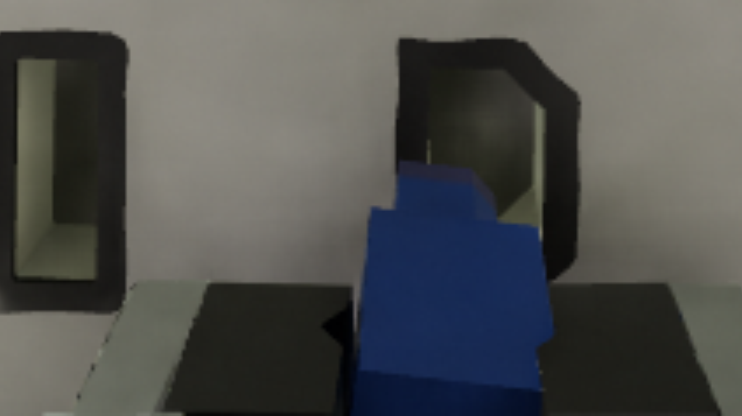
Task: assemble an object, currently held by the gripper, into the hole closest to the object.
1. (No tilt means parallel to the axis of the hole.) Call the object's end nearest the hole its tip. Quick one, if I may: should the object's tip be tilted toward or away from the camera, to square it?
Away

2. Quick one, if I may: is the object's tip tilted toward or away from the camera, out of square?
Toward

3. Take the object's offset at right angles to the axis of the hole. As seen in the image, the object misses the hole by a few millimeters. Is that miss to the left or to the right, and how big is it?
To the left, 4.4 mm

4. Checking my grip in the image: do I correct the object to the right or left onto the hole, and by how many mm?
Right, 4.4 mm

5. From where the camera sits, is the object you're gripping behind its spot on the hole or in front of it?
Behind

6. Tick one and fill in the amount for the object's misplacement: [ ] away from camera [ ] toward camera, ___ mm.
Away from camera, 3.8 mm
